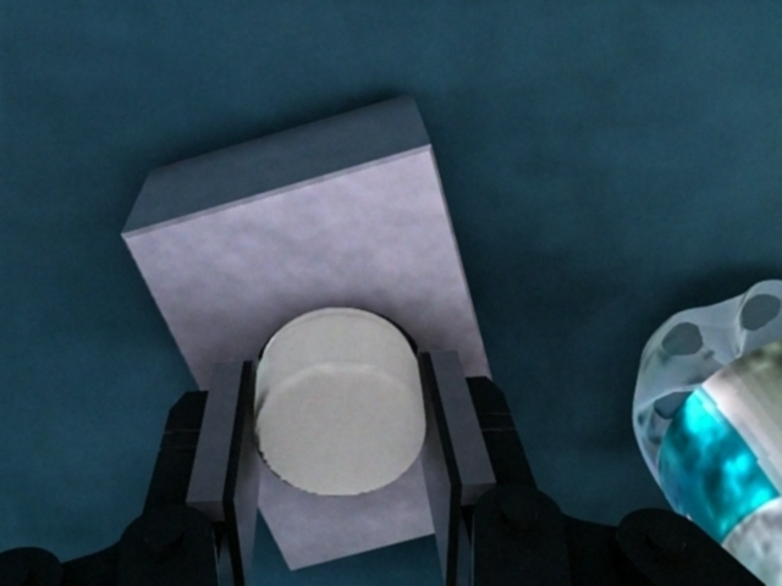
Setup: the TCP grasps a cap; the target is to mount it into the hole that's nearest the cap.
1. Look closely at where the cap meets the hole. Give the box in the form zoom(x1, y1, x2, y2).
zoom(210, 150, 540, 480)
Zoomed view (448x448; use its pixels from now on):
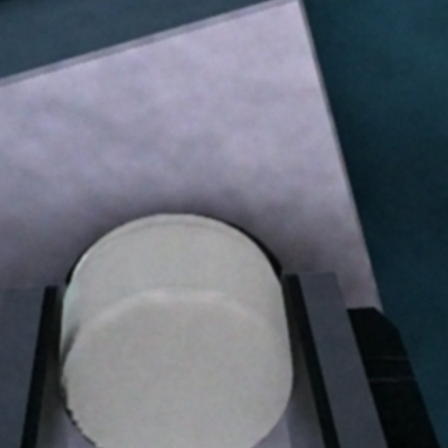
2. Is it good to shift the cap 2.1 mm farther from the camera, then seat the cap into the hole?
Yes. It's already straight, so go ahead.
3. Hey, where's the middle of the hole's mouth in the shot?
(176, 311)
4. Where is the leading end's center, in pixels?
(174, 302)
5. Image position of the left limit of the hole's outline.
(59, 318)
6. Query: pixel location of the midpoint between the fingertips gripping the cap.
(176, 362)
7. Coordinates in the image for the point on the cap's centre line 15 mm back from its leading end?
(176, 369)
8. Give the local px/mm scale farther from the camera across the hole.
5.6
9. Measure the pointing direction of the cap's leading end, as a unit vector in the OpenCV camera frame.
[-0.08, -0.50, 0.86]
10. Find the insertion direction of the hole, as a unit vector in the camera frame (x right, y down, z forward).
[-0.09, -0.50, 0.86]
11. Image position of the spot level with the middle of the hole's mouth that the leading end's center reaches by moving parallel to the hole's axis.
(173, 299)
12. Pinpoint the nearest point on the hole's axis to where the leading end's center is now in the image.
(176, 313)
